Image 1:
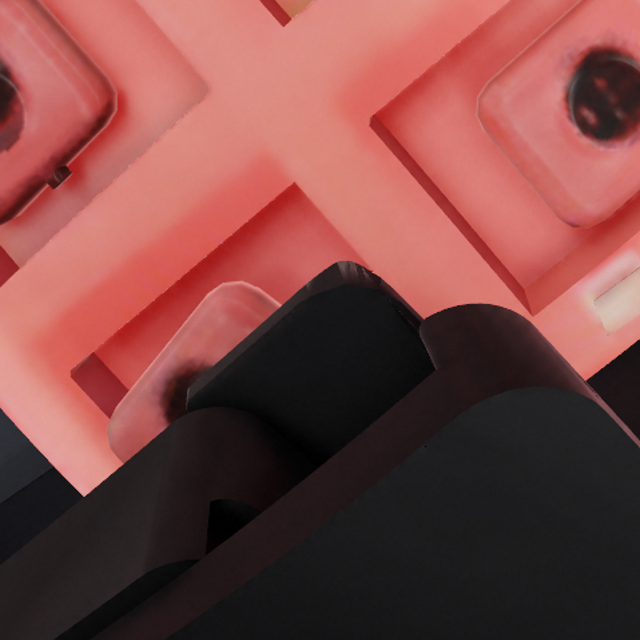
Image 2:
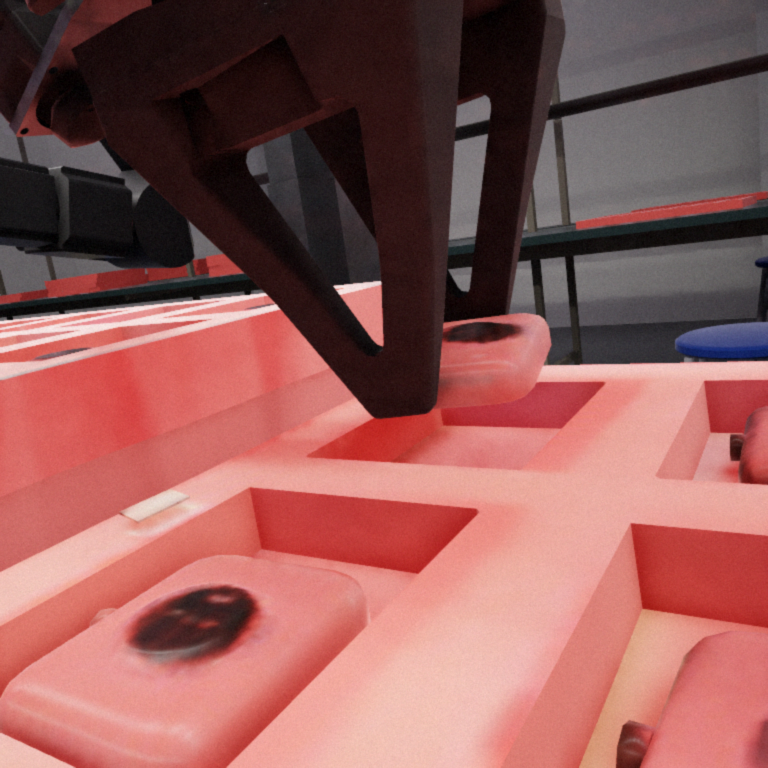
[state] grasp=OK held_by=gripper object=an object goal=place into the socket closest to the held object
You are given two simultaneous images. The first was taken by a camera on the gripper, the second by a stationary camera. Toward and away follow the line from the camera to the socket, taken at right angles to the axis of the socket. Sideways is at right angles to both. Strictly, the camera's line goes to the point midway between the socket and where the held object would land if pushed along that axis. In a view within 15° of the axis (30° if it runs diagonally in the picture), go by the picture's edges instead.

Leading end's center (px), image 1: (237, 405)
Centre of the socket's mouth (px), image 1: (257, 376)
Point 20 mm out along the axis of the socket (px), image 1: (239, 424)
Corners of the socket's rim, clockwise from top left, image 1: (66, 372), (294, 180), (463, 370), (227, 536)
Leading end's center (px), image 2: (468, 376)
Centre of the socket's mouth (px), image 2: (467, 416)
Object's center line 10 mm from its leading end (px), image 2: (460, 334)
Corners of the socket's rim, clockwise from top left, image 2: (302, 457), (435, 383), (608, 381), (521, 470)
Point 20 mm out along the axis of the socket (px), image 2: (457, 330)
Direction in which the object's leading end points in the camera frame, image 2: [0.21, 0.94, 0.29]
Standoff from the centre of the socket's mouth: 0.87 cm
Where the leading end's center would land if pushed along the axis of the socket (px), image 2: (472, 412)
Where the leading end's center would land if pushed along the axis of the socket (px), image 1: (245, 385)
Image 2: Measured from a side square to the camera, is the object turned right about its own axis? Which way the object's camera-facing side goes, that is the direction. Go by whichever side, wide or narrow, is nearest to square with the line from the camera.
No
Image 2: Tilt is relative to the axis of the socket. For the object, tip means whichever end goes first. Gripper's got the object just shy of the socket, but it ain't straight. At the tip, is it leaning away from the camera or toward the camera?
Away
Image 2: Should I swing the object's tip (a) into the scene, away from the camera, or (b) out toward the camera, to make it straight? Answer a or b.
b
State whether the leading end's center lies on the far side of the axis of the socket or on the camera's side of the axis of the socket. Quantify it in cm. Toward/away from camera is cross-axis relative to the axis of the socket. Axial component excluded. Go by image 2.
Far side, 0.28 cm
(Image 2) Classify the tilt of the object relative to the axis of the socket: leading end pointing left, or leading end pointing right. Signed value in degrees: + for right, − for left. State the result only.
+3
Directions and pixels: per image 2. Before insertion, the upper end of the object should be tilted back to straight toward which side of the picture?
Right
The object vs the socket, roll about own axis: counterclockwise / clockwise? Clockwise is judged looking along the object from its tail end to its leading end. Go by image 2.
Counterclockwise
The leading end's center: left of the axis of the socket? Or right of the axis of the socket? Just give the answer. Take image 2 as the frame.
Right
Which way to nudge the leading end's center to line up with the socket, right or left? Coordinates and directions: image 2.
Left
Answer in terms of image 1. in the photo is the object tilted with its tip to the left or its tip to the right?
left
